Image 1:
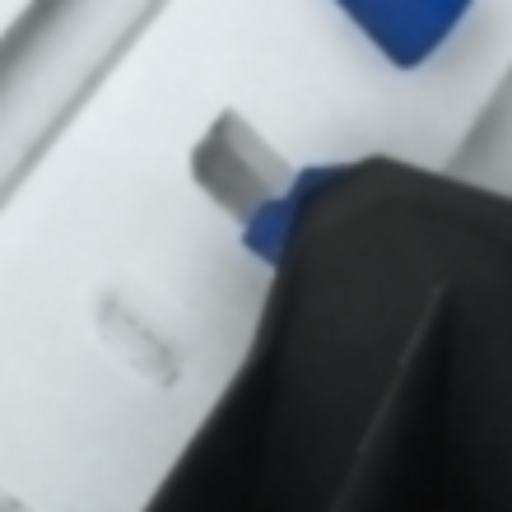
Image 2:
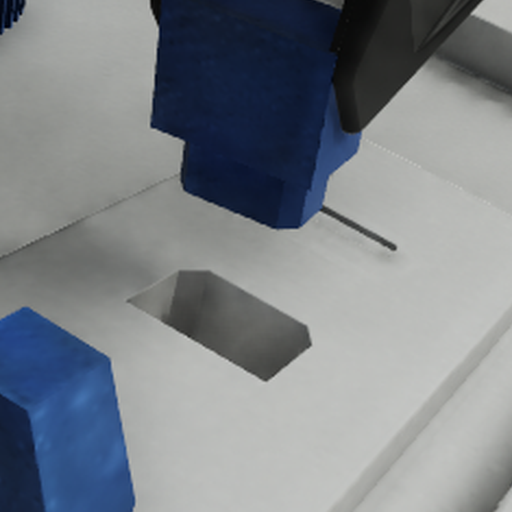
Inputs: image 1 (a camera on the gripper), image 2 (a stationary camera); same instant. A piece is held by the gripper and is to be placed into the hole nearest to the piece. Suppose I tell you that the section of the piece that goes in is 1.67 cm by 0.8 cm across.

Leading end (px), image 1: x=297, y=250
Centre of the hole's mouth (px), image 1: x=254, y=182
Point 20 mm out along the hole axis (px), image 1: x=337, y=178
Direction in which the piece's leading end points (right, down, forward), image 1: [-0.63, -0.03, 0.78]
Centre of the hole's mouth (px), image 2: x=227, y=317
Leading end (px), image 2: x=247, y=197
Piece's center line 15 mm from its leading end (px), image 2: x=263, y=91
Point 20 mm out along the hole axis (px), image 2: x=260, y=182
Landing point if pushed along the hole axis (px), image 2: x=230, y=270
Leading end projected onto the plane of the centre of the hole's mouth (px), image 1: x=251, y=249
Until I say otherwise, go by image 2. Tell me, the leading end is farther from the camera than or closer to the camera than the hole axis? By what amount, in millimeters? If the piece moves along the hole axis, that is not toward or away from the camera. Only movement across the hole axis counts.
9 mm farther
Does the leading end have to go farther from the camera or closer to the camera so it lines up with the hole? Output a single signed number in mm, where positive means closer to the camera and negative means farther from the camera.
9
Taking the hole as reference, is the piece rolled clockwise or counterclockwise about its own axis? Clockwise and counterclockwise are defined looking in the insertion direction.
Counterclockwise
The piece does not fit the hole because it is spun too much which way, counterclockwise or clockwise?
counterclockwise
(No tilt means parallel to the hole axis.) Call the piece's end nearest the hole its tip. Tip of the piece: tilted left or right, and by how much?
Right by 4°
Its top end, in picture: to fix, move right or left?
right
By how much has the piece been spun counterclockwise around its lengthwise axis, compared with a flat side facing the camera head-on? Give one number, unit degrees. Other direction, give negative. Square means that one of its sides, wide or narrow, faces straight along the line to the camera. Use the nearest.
-27
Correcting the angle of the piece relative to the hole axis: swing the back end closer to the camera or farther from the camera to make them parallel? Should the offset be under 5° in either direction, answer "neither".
neither
